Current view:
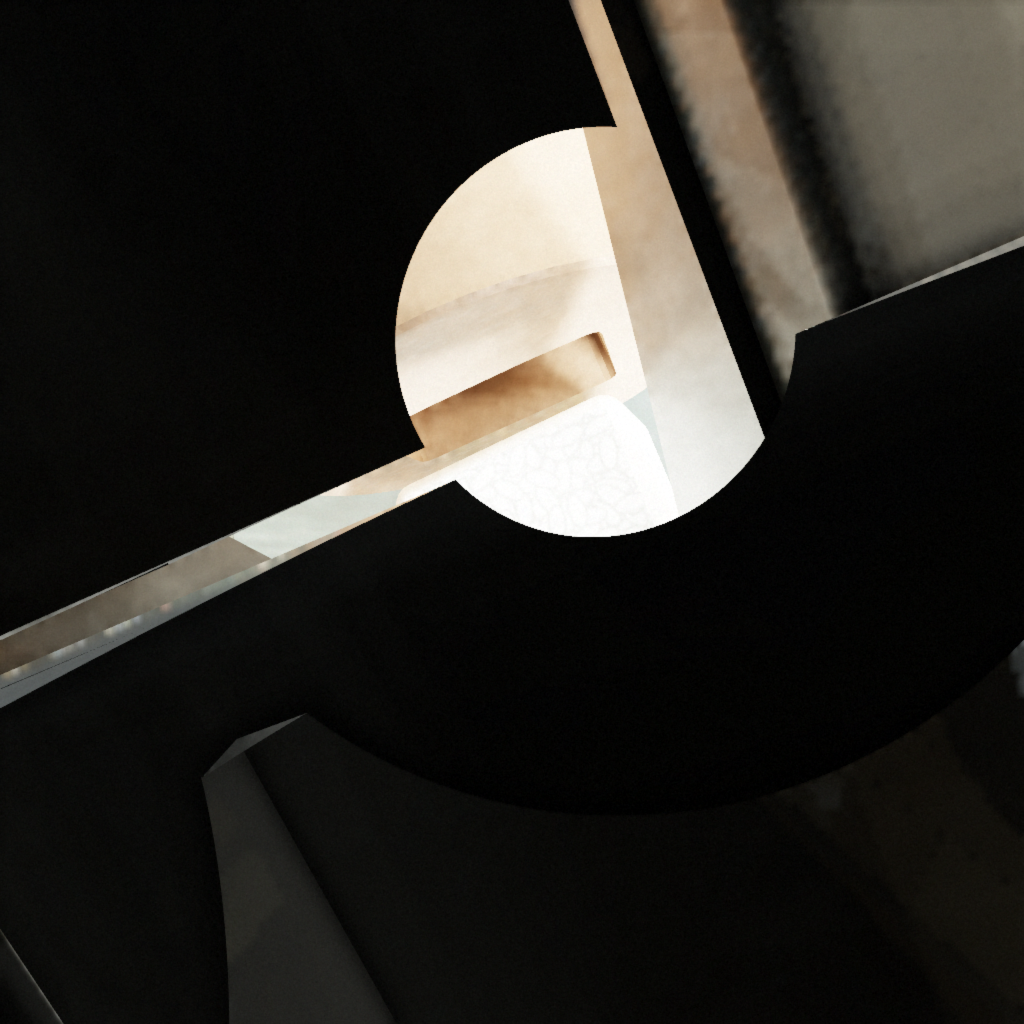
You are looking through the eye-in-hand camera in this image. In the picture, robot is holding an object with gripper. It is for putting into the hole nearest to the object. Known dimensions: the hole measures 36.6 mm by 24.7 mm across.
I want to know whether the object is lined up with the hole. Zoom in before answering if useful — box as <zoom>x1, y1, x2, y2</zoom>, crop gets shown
<zoom>210, 180, 720, 690</zoom>
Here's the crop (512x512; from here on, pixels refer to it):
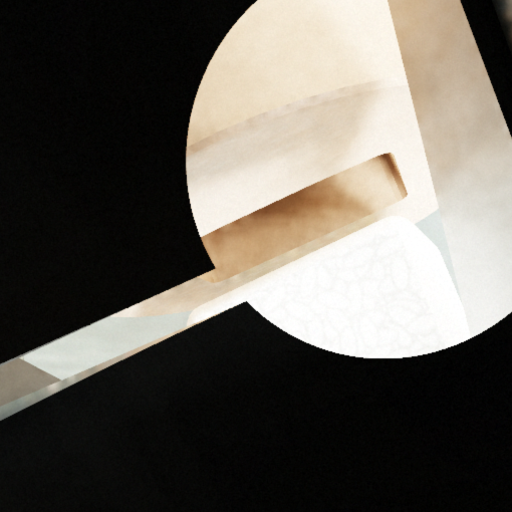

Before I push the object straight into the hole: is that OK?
Not yet. Roll the object 6° clockwise, as seen from its back end. Then push it straight in.

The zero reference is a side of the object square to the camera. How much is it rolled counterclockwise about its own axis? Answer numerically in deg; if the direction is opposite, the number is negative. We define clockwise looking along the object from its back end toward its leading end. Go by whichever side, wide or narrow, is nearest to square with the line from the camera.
+15
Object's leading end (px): (310, 271)
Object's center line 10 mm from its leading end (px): (334, 332)
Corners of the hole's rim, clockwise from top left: (151, 259), (391, 147), (409, 197), (215, 284)
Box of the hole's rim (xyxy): [151, 147, 409, 284]
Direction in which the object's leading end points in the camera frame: [-0.35, -0.92, 0.16]
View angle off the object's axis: 76°
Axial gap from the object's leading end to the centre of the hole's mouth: 8.0 mm
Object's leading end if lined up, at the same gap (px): (308, 272)
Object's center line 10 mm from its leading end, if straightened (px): (334, 332)
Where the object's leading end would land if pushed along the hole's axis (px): (292, 224)
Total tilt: 0°
